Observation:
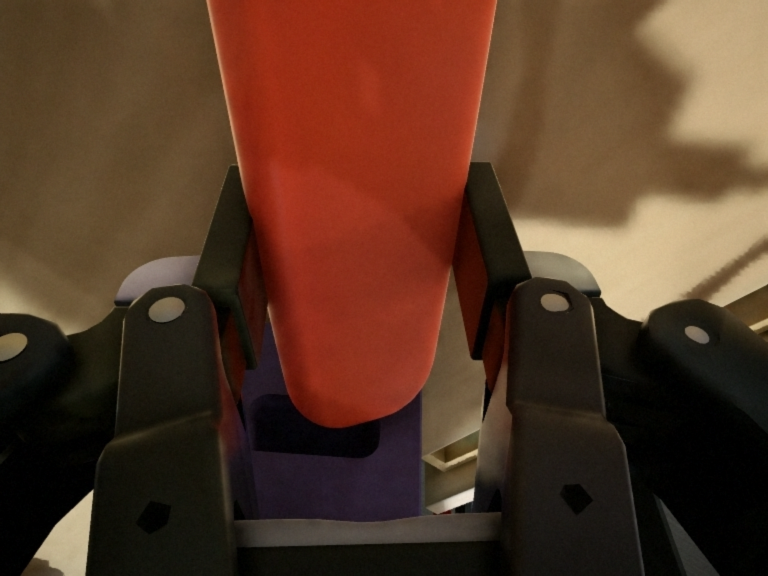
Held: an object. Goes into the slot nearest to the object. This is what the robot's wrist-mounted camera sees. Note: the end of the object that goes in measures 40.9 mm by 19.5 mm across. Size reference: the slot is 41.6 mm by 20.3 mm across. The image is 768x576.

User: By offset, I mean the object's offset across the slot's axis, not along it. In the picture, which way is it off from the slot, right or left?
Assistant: right
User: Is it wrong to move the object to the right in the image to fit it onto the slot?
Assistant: Yes
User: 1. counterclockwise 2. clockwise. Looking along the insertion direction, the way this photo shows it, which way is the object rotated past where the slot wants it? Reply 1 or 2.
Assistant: 1
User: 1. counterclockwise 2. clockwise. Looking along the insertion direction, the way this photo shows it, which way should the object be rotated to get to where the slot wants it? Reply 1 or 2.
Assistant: 2
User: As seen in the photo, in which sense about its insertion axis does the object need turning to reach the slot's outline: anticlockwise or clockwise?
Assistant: clockwise
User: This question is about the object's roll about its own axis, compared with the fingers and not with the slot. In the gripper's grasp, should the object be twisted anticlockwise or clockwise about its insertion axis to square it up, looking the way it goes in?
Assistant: Clockwise
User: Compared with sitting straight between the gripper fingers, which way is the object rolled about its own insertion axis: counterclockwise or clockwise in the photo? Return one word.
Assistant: counterclockwise
